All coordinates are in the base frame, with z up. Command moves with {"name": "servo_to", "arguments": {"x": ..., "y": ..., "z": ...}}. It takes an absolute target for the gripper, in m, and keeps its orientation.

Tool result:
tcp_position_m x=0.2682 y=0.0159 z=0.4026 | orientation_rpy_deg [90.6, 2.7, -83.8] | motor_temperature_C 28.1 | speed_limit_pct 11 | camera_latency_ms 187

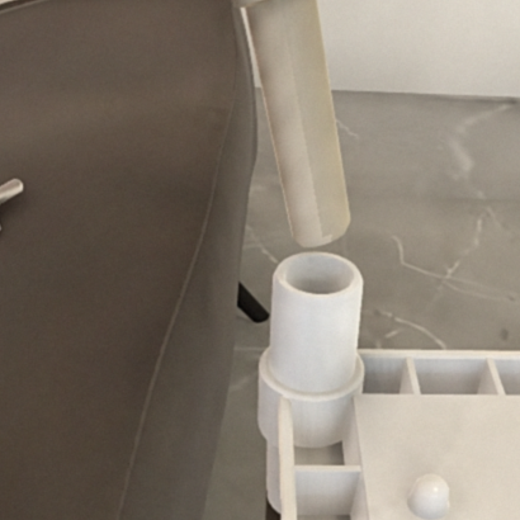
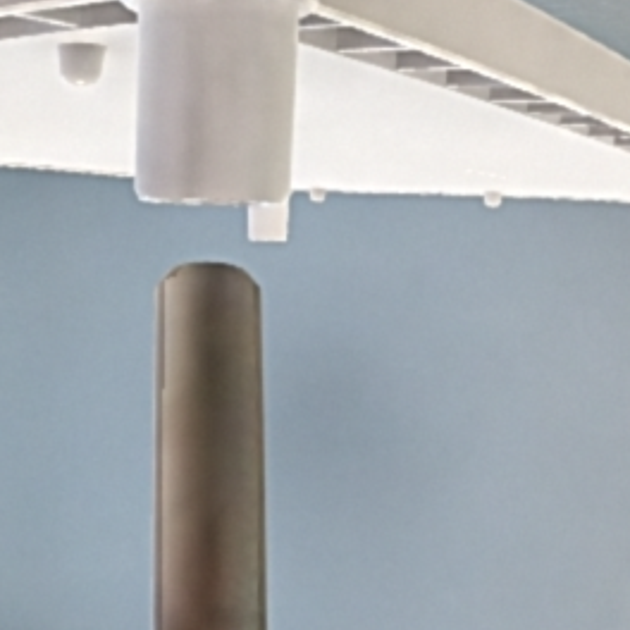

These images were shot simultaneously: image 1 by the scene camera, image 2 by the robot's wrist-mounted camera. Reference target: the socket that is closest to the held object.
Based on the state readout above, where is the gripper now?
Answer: x=0.2682 y=0.0159 z=0.4026
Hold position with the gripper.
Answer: {"name": "servo_to", "arguments": {"x": 0.2682, "y": 0.0159, "z": 0.4026}}
